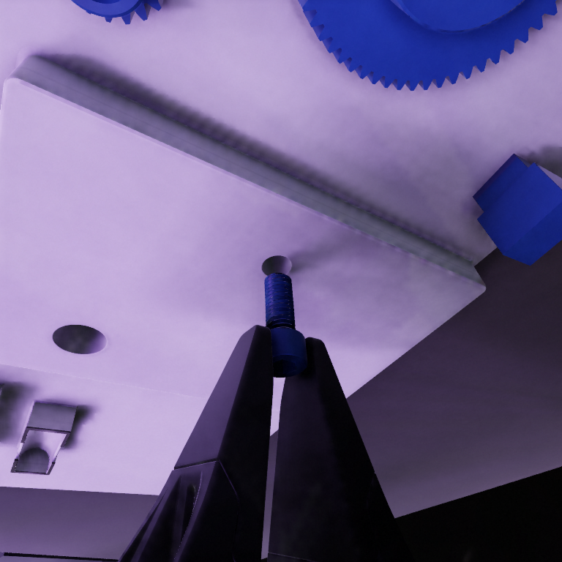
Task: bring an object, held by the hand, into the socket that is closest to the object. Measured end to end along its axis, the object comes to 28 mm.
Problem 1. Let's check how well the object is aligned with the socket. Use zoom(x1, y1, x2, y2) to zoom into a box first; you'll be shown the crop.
zoom(200, 220, 350, 370)
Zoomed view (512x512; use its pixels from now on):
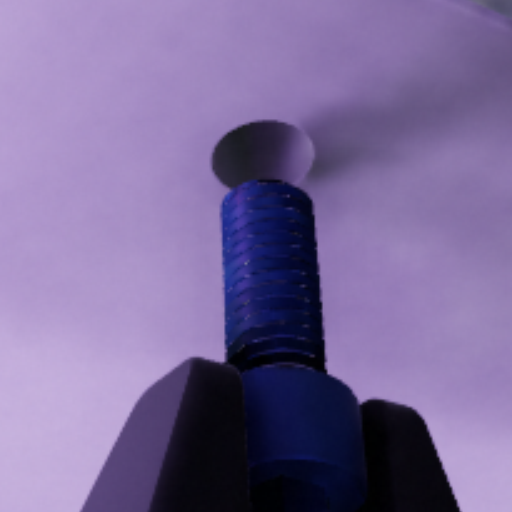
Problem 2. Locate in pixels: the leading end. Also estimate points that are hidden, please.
(266, 205)
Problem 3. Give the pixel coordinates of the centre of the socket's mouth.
(263, 159)
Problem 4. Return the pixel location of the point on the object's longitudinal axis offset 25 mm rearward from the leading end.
(283, 460)
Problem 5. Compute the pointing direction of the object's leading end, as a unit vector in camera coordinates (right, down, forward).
[-0.06, -0.77, 0.63]
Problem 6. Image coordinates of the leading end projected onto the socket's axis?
(269, 201)
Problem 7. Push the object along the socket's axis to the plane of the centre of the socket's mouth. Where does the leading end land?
(260, 163)
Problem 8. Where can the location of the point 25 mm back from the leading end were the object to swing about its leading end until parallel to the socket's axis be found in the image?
(302, 445)
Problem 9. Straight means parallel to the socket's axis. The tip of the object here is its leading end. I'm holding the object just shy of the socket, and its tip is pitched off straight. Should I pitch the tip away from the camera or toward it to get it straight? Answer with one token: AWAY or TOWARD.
AWAY
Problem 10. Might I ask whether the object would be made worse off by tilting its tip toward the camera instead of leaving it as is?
Yes
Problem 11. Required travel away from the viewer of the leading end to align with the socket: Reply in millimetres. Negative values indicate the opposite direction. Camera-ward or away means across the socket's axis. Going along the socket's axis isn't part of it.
-0.5
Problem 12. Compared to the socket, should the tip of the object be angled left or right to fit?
Left.
